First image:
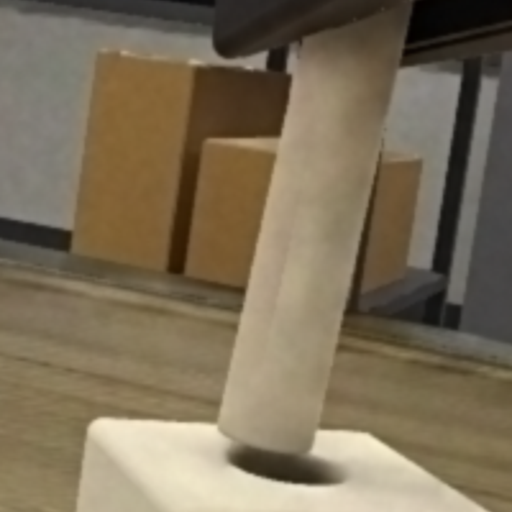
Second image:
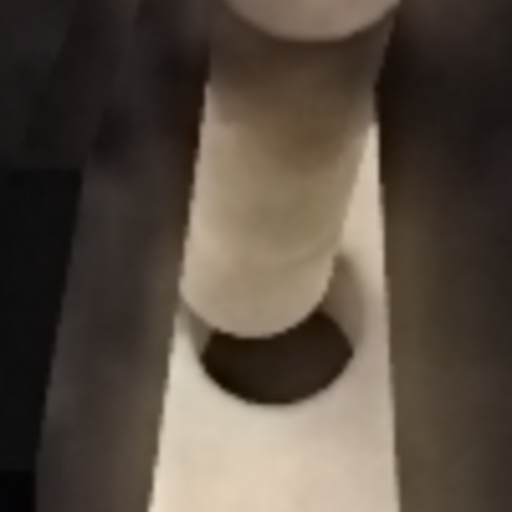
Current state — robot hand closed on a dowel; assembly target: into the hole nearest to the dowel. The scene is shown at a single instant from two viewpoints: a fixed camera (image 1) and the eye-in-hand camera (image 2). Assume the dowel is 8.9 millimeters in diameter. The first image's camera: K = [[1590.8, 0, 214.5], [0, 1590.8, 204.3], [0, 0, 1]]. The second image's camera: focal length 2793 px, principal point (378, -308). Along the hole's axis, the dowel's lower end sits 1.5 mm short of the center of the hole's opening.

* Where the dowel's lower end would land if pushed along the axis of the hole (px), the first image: (261, 456)
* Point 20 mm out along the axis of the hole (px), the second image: (268, 203)
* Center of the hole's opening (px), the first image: (288, 465)
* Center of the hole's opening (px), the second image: (274, 313)
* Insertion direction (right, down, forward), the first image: [-0.14, 0.98, 0.10]
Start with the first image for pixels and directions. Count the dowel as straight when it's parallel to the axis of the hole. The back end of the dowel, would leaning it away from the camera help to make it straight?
No
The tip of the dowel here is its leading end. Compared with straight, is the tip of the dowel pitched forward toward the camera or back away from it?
The tip is pitched forward toward the camera.
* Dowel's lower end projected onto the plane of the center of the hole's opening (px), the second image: (252, 268)
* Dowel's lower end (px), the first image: (264, 439)
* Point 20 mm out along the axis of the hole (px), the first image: (321, 245)
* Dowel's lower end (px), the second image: (252, 260)
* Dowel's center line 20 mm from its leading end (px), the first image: (312, 225)
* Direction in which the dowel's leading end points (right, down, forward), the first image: [-0.21, 0.97, 0.08]
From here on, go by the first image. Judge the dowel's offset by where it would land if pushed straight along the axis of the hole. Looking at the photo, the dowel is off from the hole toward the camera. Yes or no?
No
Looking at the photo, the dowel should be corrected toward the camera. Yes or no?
Yes
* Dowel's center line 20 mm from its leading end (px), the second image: (272, 149)
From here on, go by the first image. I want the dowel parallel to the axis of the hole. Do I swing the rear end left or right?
Left
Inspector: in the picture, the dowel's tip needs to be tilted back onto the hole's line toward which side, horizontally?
Right
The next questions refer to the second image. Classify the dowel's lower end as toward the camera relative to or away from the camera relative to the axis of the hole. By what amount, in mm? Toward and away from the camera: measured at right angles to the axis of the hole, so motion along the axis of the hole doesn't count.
Away, 2.7 mm
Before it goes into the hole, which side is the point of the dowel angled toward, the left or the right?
It's angled toward the left.
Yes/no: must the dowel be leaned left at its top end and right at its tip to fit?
yes
